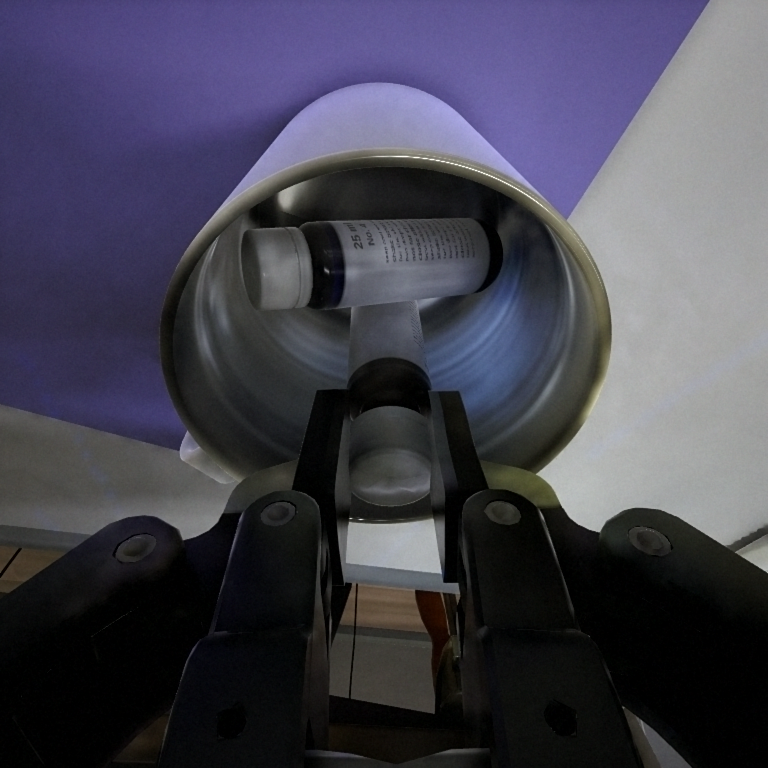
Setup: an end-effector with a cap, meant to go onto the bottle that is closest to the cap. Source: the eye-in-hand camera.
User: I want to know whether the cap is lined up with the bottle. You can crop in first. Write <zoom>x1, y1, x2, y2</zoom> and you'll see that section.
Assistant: <zoom>300, 380, 450, 530</zoom>
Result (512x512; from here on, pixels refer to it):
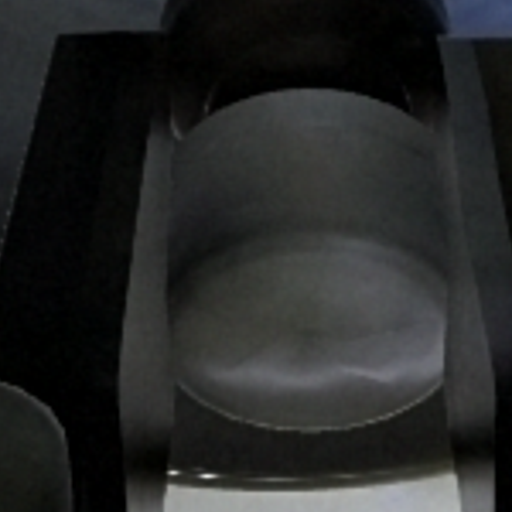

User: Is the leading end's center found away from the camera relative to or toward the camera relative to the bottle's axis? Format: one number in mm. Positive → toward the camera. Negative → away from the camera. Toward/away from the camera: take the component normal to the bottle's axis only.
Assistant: +1.5

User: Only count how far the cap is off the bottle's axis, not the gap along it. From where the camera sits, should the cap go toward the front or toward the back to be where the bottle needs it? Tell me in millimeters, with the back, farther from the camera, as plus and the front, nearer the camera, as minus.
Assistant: +1.5 mm
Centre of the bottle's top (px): (309, 157)
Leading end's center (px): (308, 193)
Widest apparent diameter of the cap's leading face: 295 px
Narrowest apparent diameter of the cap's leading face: 204 px
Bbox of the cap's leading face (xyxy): [161, 85, 455, 289]
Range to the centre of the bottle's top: 12.4 cm
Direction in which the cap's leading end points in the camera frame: [0.00, -0.65, 0.76]

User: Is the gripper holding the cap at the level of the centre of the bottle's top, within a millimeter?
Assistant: No
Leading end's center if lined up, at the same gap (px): (312, 208)
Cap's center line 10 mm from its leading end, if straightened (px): (313, 295)
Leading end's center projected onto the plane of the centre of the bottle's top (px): (306, 142)
